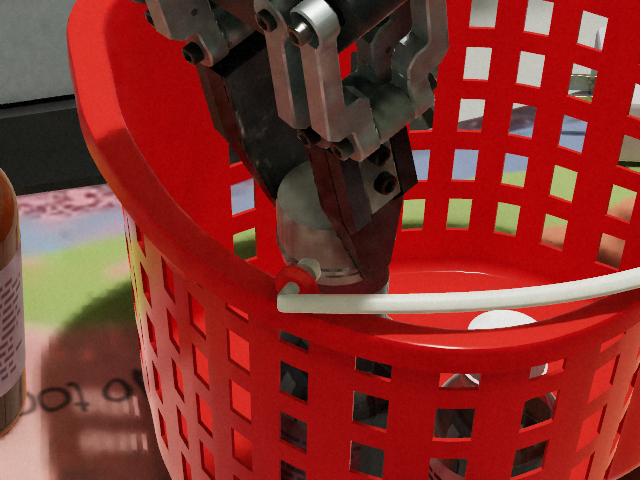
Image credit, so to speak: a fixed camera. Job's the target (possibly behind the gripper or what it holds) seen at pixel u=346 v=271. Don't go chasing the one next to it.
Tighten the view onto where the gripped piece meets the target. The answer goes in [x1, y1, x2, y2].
[260, 140, 440, 320]
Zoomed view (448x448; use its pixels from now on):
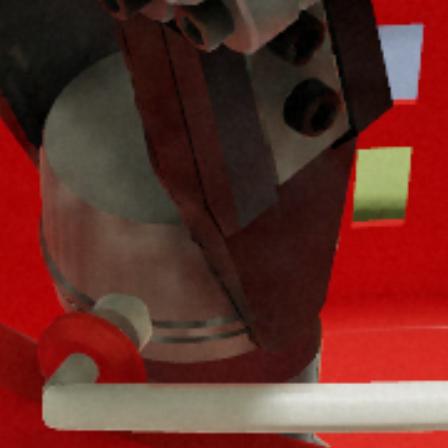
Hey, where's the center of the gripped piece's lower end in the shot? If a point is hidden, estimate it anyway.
(192, 265)
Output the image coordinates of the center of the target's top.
(215, 326)
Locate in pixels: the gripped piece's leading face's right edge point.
(333, 264)
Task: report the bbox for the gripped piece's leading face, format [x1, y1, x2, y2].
[51, 169, 333, 365]
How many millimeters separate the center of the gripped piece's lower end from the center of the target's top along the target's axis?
7.0 mm
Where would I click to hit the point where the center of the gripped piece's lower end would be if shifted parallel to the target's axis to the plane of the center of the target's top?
(189, 319)
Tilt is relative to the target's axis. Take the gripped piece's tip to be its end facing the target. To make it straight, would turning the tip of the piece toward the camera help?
Yes
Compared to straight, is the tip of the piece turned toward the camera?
No
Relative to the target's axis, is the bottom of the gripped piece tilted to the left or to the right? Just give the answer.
right
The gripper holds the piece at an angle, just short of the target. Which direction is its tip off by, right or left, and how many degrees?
Right, 5.6 degrees
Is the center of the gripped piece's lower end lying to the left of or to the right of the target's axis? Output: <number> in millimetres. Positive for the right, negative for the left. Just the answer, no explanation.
-2.8
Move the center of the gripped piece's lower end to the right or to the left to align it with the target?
right
